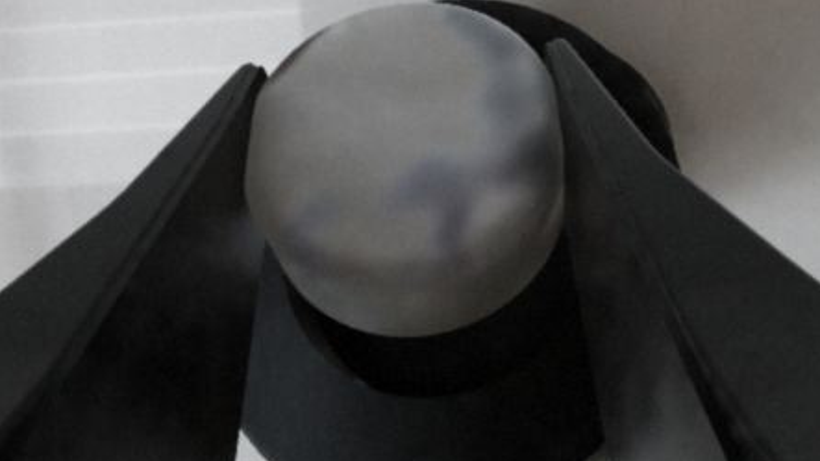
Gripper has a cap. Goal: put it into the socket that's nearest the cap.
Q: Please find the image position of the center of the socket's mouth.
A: [434, 219]
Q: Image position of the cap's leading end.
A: [420, 186]
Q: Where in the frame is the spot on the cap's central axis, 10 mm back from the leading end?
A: [411, 148]
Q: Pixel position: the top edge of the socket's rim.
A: [442, 69]
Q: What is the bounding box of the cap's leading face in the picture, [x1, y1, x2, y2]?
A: [270, 65, 568, 338]
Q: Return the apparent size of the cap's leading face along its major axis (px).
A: 304
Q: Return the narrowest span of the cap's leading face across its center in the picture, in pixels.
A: 266
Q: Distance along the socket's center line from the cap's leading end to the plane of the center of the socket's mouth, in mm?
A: 8.8 mm
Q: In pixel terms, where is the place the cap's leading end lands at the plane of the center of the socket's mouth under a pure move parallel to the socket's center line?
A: [435, 204]
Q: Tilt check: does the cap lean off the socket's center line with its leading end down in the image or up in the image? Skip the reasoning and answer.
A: Down
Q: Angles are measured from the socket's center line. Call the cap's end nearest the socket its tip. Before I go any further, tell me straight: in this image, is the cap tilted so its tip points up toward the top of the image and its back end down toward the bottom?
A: No
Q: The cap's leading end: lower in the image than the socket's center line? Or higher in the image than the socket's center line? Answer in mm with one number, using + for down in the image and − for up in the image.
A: -2.1
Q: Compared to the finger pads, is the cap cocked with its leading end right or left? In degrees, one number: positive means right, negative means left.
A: +3
